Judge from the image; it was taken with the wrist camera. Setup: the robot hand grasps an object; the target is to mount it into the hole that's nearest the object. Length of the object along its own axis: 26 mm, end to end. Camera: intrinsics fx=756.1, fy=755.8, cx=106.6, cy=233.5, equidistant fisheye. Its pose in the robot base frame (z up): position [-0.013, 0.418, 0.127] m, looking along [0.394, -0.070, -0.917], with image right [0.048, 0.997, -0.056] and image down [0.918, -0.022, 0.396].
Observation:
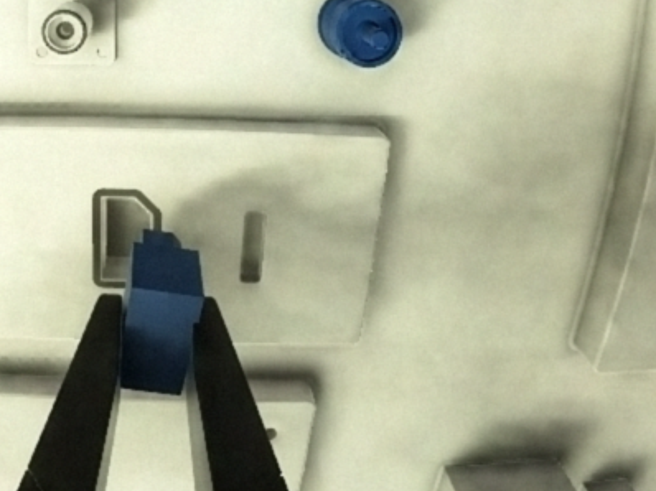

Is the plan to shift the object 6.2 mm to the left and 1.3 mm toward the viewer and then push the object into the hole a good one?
Not yet. Tilt the object's rear end 4° toward the viewer, pivoting on its leading end. Then make that move, and guide it straight in.
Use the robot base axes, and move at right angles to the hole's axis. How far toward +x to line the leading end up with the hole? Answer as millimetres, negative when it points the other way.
-1.7
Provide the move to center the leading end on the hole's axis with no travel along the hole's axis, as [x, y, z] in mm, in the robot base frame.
[-1.7, -6.1, 0.0]
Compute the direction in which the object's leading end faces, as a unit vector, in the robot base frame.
[-0.07, 0.00, -1.00]
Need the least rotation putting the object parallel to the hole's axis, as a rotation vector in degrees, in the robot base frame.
[0, -4, 0]
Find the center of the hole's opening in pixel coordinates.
[126, 240]
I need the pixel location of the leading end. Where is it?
[156, 267]
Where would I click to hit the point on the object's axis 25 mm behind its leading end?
[157, 340]
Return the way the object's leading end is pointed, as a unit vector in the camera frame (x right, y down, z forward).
[0.05, -0.46, 0.89]
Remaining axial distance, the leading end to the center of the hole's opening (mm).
10.2 mm
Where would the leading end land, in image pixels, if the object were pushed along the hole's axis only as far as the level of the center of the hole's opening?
[155, 246]
